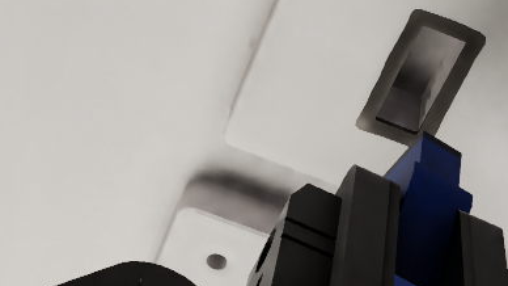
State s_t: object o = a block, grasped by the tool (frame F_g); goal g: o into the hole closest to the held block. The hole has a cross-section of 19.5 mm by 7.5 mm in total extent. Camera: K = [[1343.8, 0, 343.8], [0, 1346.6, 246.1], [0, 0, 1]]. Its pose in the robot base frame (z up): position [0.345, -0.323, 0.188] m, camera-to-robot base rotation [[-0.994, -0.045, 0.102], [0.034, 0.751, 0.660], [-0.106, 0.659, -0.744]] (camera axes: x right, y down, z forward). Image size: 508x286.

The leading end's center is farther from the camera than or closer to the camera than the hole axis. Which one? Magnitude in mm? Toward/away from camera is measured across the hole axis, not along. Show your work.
Leading end at [407, 181], hole at [419, 82]
Gap along the axis ≈ 18.4 mm
Pushed straight in, it lands at [415, 108]
Its miss has a component of 26.1 px farther from the camera
Scale that way ≈ 5.28 px/mm
Offset = 26.1 / 5.28 = 4.9 mm
=> farther, 4.9 mm
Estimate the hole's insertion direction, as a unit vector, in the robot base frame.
[0.00, 0.00, -1.00]
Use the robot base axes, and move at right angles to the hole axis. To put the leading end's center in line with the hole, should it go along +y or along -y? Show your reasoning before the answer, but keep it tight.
Move right ≈ 0.2 mm, along [-1.00, 0.09, 0.00]
Move farther from the camera ≈ -5.0 mm, along [0.09, 1.00, 0.00]
y: 0.2 × 0.09 + -5.0 × 1.0 = -5.0 mm
=> -y
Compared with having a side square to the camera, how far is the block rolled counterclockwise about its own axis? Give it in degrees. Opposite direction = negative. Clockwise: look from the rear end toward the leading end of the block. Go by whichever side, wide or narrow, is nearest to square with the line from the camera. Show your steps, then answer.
Across its leading end, its midline runs from [388, 169] to [426, 192]
Square to the camera, that would run from [384, 178] to [430, 184]
So it's rolled about 28° clockwise
=> -28
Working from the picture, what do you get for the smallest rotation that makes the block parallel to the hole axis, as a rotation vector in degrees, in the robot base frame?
[0, -1, 0]
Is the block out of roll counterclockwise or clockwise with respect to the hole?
clockwise
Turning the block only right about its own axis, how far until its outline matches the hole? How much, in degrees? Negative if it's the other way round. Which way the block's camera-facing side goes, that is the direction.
-11
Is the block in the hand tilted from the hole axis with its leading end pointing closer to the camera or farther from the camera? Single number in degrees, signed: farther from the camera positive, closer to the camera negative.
0
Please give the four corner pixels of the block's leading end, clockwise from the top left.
[423, 130], [462, 153], [392, 228], [355, 207]
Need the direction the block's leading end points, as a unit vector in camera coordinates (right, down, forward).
[0.12, -0.66, 0.74]
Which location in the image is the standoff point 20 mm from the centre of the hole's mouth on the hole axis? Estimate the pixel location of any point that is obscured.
[410, 161]
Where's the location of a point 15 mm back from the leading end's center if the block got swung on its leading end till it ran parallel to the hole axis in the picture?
[399, 248]
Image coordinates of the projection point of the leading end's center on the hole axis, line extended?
[411, 154]
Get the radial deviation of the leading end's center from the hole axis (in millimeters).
5.0 mm
